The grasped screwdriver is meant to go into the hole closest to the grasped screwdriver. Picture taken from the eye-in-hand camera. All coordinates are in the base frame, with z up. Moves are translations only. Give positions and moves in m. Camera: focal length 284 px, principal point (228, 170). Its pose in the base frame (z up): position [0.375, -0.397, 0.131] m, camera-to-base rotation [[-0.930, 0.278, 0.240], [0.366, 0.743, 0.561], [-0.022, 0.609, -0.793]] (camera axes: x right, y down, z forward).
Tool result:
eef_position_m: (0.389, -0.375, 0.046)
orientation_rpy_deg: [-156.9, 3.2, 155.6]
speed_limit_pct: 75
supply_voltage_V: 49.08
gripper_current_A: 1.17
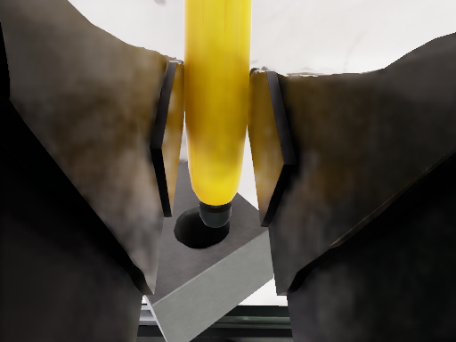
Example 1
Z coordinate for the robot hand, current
0.046 m
